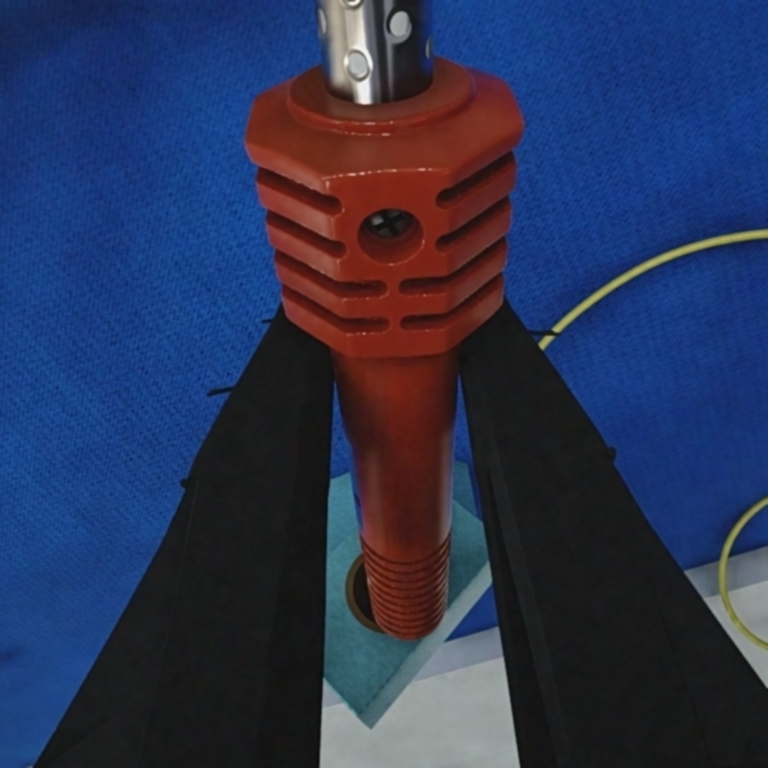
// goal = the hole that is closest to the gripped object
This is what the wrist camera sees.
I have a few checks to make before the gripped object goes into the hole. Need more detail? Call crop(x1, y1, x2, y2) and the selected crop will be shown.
crop(270, 418, 620, 768)
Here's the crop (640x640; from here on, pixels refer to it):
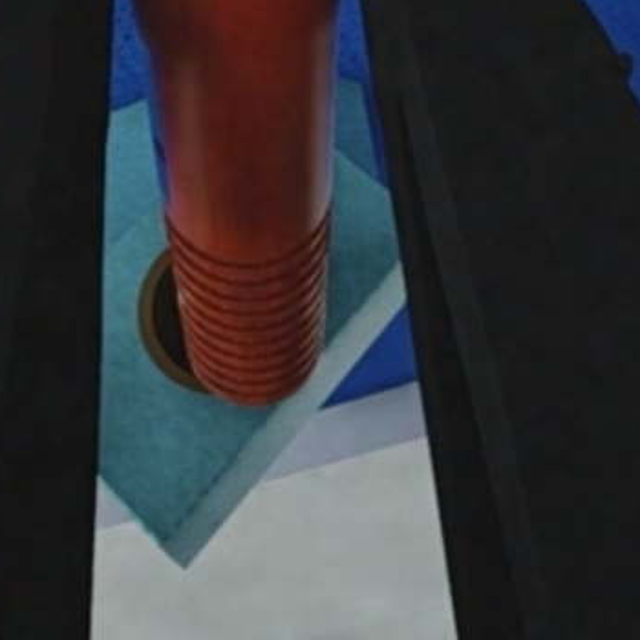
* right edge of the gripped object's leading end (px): [323, 338]
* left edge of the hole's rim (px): [151, 309]
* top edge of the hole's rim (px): [218, 241]

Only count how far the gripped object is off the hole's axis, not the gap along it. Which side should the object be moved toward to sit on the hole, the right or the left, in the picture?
left

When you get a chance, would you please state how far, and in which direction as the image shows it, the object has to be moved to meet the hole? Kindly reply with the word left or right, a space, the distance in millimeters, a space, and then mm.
left 5 mm
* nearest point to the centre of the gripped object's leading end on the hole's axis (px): [215, 291]
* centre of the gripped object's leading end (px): [254, 339]
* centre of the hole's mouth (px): [218, 308]
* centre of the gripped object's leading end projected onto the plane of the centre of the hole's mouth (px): [255, 354]
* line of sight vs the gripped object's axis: 23.9 deg

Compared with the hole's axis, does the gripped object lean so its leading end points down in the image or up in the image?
down

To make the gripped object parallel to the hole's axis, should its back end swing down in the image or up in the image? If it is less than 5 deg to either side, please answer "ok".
down
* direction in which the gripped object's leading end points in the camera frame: [0.05, 0.69, 0.72]
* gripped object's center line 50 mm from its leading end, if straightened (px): [243, 200]

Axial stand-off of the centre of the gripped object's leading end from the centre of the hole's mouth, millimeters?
Hard to tell from nearly end-on: about 2 to 19 mm. A look from the side would help.

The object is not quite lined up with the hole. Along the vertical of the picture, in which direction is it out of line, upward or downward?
Downward

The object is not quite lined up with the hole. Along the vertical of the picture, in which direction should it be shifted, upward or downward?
Upward
